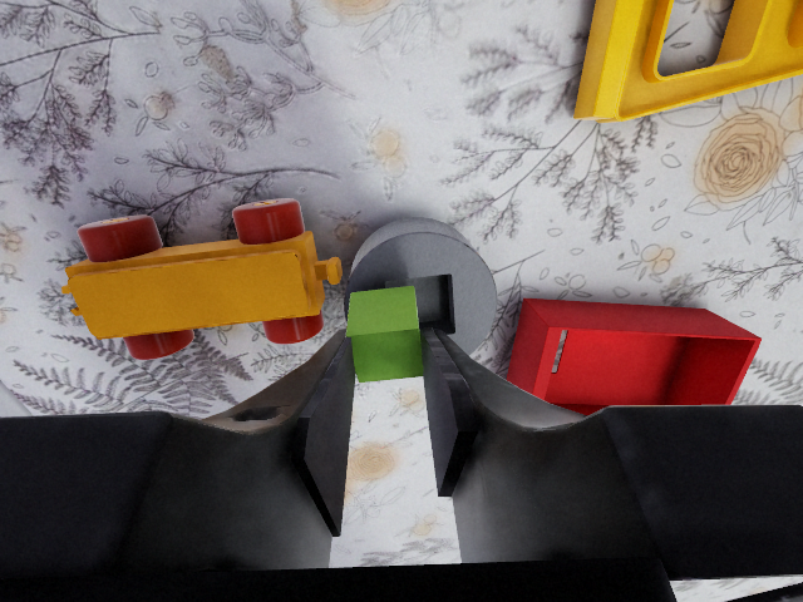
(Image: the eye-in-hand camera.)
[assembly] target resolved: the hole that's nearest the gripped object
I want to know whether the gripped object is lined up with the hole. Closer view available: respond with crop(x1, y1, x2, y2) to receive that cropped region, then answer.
crop(200, 200, 450, 450)
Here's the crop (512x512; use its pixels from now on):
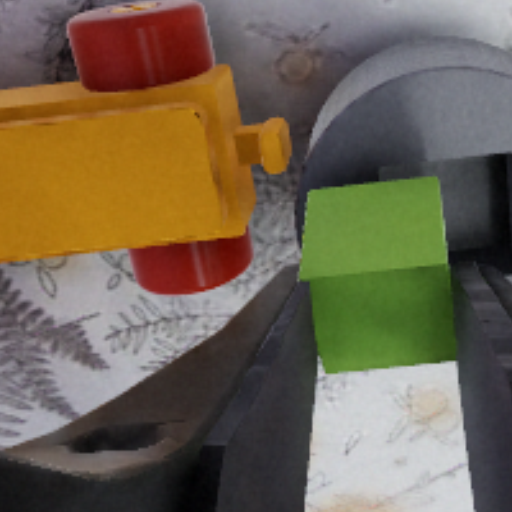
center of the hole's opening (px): (452,222)
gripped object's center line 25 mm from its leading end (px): (382,323)
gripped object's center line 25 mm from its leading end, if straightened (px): (381,291)
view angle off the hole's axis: 24°
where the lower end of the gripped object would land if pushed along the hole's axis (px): (381,222)
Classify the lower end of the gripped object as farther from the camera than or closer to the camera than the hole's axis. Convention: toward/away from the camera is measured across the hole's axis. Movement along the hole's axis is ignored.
closer
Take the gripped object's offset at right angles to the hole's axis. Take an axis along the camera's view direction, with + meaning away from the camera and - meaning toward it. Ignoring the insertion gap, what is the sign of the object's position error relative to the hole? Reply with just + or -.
-
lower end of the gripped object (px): (381,231)
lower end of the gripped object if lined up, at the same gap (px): (454,231)
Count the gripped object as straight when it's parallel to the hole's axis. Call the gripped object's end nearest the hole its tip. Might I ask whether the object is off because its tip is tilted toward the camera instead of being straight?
Yes
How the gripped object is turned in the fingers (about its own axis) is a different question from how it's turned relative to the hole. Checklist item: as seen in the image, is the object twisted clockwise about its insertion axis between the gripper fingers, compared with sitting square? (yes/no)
No
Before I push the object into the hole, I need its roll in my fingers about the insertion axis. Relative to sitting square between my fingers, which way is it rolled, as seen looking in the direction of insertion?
Counterclockwise
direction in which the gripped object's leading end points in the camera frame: [-0.04, -0.62, 0.78]
